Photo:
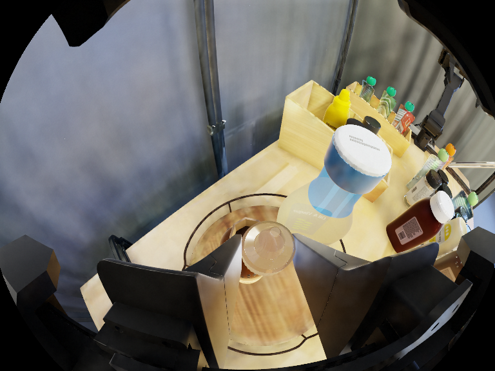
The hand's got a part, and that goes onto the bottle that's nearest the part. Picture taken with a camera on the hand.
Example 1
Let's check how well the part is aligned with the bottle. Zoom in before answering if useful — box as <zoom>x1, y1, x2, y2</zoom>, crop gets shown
<zoom>180, 200, 310, 330</zoom>
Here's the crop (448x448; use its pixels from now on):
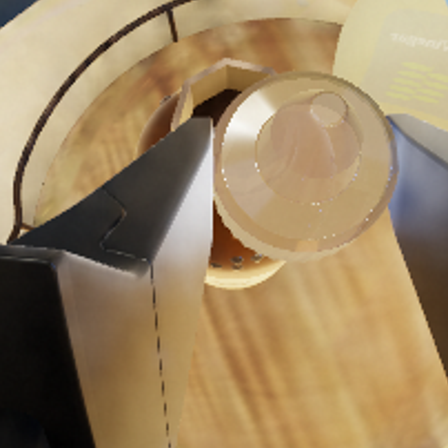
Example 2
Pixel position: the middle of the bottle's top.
[235, 116]
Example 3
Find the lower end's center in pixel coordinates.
[296, 179]
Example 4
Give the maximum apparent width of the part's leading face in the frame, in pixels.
169
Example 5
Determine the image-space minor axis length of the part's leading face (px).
161
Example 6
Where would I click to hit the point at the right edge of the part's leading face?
[378, 191]
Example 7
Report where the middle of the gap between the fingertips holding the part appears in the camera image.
[285, 146]
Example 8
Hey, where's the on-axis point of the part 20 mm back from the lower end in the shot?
[309, 149]
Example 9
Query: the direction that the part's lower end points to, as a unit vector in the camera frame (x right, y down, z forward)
[-0.01, 0.56, 0.83]
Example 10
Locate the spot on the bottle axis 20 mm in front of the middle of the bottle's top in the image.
[236, 77]
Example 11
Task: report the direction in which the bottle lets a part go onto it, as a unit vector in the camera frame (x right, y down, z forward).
[0.00, 0.56, 0.83]
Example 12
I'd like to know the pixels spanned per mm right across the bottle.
5.2
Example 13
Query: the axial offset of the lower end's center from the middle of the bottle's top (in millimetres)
3.9
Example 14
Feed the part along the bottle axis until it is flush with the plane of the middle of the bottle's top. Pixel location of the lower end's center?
[294, 184]
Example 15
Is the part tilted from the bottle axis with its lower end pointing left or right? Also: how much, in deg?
0°
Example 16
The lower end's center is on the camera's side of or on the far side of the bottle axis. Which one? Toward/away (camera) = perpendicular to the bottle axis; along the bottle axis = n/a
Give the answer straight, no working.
Camera's side
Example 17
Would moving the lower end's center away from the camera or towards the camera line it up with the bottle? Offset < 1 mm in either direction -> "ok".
Away
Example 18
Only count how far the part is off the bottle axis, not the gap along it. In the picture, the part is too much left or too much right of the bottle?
Too much right
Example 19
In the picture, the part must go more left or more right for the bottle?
More left
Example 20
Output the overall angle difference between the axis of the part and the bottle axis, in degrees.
0
